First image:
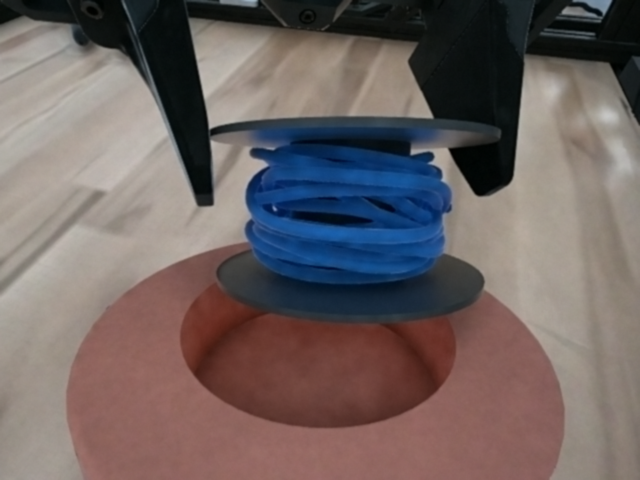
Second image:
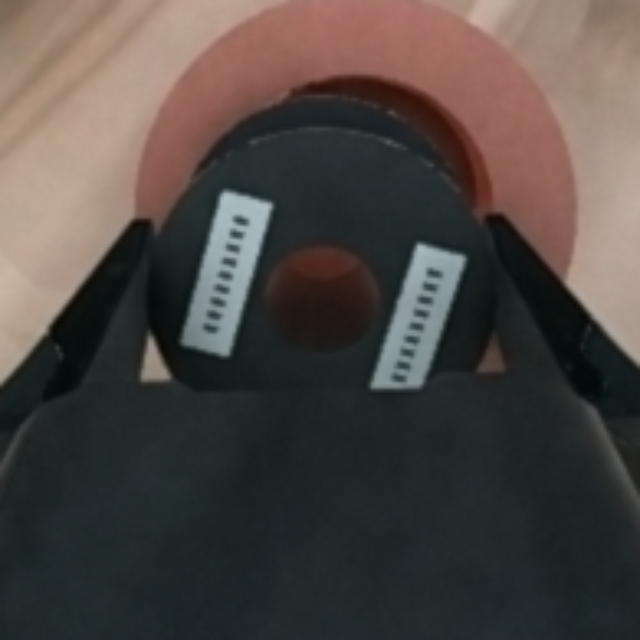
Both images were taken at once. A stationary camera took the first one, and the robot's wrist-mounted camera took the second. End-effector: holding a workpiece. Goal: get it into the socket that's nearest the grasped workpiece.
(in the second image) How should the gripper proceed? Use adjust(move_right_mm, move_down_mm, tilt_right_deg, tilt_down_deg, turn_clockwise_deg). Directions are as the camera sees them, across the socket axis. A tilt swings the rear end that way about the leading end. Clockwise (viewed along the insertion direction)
adjust(8.6, -4.5, 0, -11, 0)
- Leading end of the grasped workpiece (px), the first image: (346, 269)
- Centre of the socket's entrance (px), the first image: (319, 314)
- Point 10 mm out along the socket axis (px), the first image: (321, 282)
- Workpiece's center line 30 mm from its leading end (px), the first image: (349, 161)
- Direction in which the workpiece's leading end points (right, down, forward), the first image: [-0.01, 0.98, 0.20]
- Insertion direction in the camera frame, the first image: [-0.05, 0.92, 0.38]
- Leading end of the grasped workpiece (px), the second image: (323, 235)
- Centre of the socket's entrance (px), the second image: (355, 211)
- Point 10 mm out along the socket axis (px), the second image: (357, 217)
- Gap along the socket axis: 10.9 mm
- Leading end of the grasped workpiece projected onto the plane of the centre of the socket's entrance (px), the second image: (323, 228)
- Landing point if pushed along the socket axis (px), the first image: (343, 302)
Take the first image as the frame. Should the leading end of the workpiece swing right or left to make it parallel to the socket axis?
Left
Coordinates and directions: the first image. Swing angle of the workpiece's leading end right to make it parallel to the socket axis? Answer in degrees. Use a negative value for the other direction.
-3
